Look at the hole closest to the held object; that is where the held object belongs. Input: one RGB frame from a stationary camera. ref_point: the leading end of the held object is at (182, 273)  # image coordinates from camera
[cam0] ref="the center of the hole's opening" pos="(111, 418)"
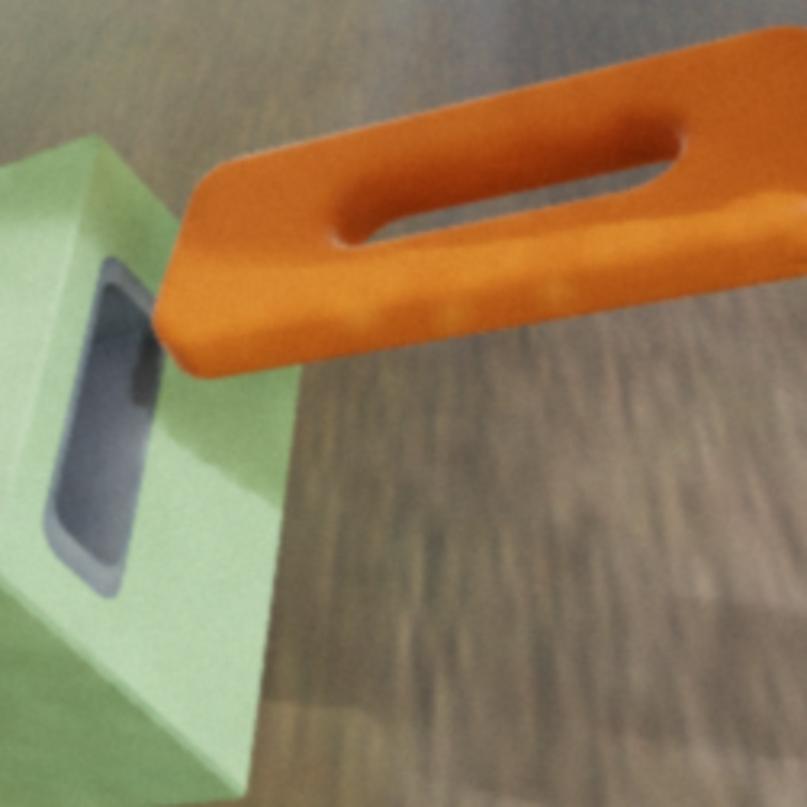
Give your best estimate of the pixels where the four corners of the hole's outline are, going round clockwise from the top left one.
(106, 272), (163, 332), (115, 577), (50, 517)

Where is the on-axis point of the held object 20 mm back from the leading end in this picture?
(417, 223)

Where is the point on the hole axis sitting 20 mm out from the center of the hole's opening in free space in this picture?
(338, 360)

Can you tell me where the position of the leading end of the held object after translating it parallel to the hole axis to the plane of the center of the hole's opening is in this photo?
(124, 291)

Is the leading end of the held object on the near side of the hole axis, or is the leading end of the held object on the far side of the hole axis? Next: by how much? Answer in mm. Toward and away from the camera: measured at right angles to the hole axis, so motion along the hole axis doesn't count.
6.8 mm to the far side

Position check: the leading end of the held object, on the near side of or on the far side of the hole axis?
far side

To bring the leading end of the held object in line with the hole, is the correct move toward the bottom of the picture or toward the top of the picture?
down

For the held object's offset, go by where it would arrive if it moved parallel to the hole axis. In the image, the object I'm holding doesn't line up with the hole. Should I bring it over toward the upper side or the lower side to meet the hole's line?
lower

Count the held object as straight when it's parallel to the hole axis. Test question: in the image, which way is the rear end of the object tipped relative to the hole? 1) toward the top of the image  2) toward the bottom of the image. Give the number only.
2

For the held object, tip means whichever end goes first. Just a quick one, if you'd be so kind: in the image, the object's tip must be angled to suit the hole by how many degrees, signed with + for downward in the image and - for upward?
+4°

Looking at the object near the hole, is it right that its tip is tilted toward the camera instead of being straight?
Yes

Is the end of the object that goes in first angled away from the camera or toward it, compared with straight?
toward

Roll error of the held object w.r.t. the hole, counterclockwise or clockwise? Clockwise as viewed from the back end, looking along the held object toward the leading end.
clockwise

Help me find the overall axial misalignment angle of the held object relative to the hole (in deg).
4

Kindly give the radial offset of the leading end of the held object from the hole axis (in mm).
11.4
